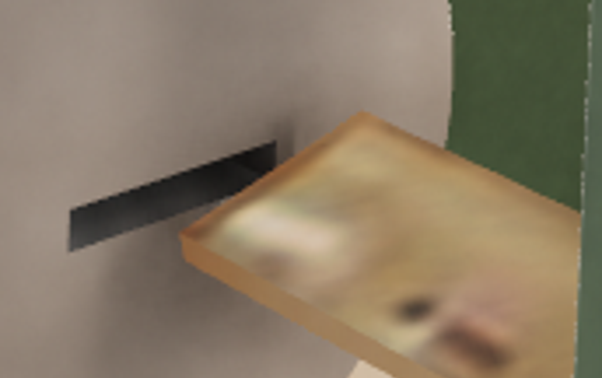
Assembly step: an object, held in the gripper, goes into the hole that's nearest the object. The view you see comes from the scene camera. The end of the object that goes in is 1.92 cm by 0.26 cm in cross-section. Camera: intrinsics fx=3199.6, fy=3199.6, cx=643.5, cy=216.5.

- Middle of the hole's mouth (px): [175, 194]
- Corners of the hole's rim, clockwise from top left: [69, 209], [276, 140], [274, 181], [67, 253]
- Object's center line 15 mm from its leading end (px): [416, 255]
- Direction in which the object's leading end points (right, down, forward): [-0.74, -0.35, 0.57]
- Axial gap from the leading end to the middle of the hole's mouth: 5.4 mm
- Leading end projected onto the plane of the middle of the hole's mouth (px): [219, 157]
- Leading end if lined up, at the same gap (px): [226, 220]
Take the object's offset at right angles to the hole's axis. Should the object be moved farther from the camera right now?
No
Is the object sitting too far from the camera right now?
Yes
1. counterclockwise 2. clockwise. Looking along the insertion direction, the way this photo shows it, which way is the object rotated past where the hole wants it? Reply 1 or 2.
1
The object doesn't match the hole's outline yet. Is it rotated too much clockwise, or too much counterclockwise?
It's rotated too much counterclockwise.
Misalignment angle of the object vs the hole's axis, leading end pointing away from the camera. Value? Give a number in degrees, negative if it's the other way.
0.9
